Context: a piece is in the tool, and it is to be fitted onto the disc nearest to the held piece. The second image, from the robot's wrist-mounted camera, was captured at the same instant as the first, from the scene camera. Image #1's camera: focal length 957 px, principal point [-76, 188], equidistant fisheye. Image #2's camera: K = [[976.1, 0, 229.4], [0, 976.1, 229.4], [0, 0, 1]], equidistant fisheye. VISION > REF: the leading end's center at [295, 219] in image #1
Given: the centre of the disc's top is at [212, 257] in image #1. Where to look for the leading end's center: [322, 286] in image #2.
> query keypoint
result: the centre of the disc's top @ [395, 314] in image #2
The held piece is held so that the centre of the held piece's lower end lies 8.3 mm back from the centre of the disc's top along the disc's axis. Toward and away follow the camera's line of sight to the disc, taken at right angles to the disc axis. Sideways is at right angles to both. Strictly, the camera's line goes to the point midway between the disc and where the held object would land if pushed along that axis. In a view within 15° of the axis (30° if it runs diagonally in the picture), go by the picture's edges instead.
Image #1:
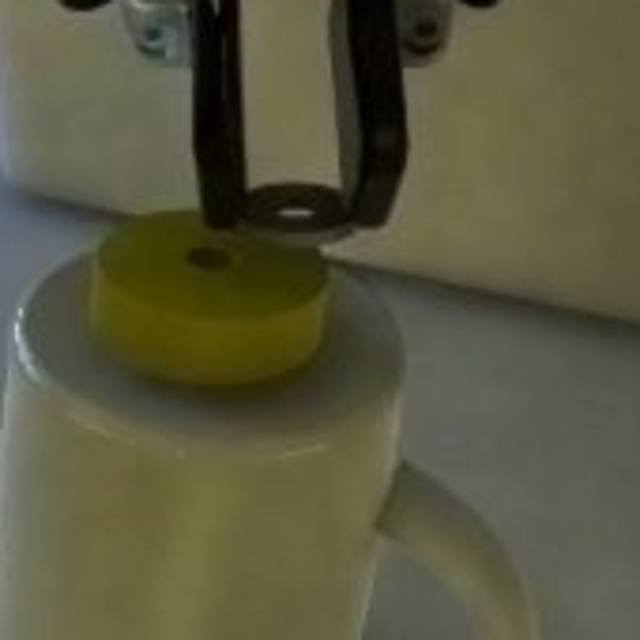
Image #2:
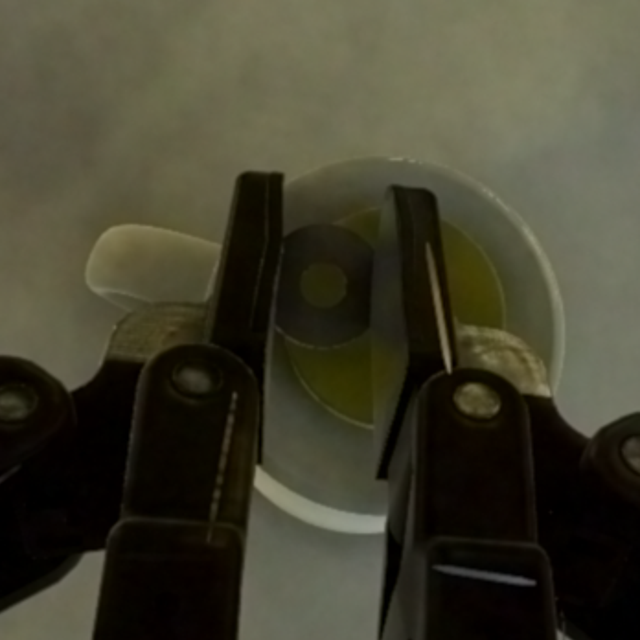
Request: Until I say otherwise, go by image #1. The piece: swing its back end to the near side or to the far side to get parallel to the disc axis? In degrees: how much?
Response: 1° to the near side
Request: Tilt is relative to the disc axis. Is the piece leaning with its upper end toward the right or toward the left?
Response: Its upper end is leaning toward the left.
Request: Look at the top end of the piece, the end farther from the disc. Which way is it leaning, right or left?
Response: Left
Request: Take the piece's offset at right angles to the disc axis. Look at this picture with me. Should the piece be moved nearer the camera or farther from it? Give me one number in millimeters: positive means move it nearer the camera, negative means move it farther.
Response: -1.5 mm
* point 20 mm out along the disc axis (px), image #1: [221, 132]
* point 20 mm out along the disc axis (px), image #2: [404, 291]
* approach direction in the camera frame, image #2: [0.10, 0.24, 0.96]
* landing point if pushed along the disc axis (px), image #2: [323, 296]
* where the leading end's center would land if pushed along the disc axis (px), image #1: [289, 270]
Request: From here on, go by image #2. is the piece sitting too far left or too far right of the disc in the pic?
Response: too far left
